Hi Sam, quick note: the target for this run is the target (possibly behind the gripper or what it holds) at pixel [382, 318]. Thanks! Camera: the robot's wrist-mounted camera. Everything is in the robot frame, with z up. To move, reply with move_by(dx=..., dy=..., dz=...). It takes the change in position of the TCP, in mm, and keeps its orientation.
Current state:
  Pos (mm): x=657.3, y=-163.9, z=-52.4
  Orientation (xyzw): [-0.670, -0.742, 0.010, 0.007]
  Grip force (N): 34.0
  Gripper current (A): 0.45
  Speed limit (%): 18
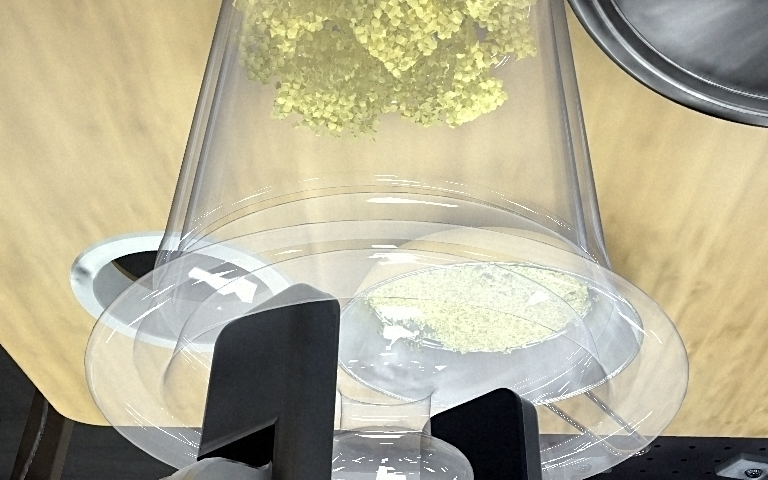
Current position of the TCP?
x=657.3, y=-163.9, z=-52.4
